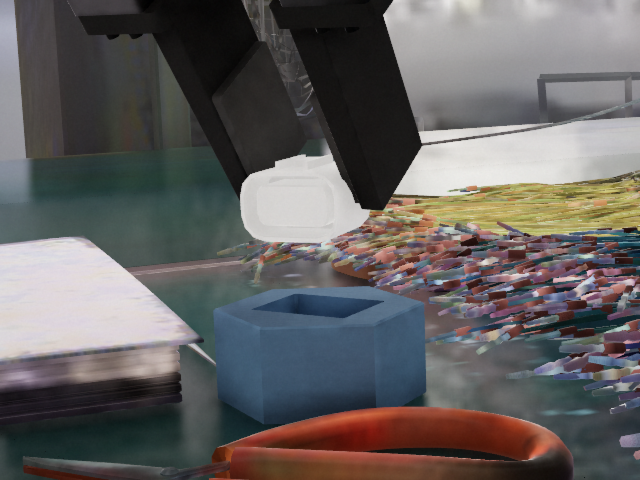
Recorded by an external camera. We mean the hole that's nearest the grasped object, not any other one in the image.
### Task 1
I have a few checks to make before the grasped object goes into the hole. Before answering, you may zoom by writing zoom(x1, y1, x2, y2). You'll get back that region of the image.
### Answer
zoom(230, 80, 510, 360)
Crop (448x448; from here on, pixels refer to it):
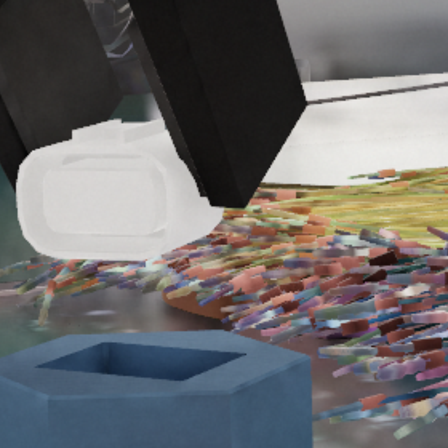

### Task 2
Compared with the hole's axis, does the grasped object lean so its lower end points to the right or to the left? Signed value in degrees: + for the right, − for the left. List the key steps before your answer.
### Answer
Lower end at x=125, y=248
20 mm back along its center line: x=119, y=134
If it were straight, that would be at x=120, y=133
The difference has a component of 1.0 px to the left
At about 5.81 px/mm, that's 1.0 / 5.81 = 0.2 mm
Its top leans asin(0.2 / 20) = 1° that way, so its lower end points to the right
Answer: +1

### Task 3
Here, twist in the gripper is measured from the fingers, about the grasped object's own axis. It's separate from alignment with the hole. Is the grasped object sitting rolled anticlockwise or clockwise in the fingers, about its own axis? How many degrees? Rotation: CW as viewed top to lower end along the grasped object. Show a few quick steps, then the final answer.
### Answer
Across its lower end, its midline runs from x=64, y=246 to x=187, y=250
Square in the fingers, that would run from x=69, y=245 to x=183, y=252
So it's rolled about 8° anticlockwise
Answer: anticlockwise, 8 degrees

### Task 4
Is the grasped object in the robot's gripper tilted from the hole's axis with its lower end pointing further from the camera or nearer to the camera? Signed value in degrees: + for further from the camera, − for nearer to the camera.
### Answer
+1

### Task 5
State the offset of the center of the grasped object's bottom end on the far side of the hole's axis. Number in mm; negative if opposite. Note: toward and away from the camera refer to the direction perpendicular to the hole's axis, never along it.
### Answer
-1.2

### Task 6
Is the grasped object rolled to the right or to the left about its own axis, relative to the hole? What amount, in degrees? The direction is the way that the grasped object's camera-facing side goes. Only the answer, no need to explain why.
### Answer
right, 7 degrees
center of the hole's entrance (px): x=141, y=360
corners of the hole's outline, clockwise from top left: x=32, y=367, x=104, y=341, x=248, y=353, x=182, y=381
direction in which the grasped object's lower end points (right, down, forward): [0.05, 0.98, 0.17]
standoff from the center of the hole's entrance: 20.2 mm
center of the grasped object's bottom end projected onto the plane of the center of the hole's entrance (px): x=129, y=362
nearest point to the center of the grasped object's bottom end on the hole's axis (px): x=137, y=246
